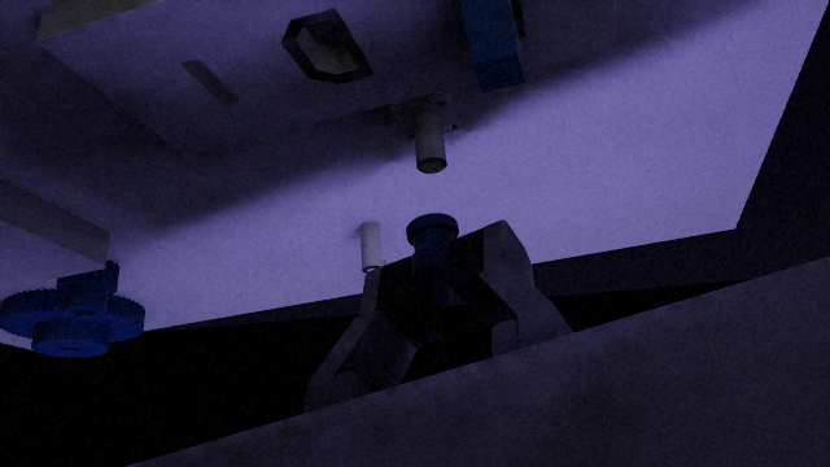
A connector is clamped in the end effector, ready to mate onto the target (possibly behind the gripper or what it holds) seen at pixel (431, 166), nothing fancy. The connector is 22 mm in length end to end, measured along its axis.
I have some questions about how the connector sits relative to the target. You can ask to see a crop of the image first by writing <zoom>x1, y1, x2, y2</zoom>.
<zoom>320, 90, 580, 350</zoom>
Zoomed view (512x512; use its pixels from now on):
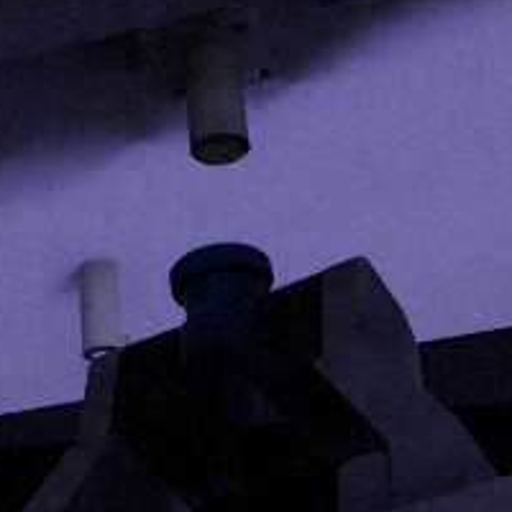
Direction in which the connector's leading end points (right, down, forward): [-0.11, -0.86, 0.50]
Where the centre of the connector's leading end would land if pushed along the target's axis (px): (208, 152)
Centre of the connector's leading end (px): (219, 268)
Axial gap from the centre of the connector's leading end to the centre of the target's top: 17.8 mm
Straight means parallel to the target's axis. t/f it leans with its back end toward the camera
true
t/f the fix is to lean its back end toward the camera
false
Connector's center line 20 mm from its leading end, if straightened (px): (233, 411)
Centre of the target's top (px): (220, 151)
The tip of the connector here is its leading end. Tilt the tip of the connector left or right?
Right
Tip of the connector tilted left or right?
Left
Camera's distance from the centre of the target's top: 17.5 cm
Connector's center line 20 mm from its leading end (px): (239, 403)
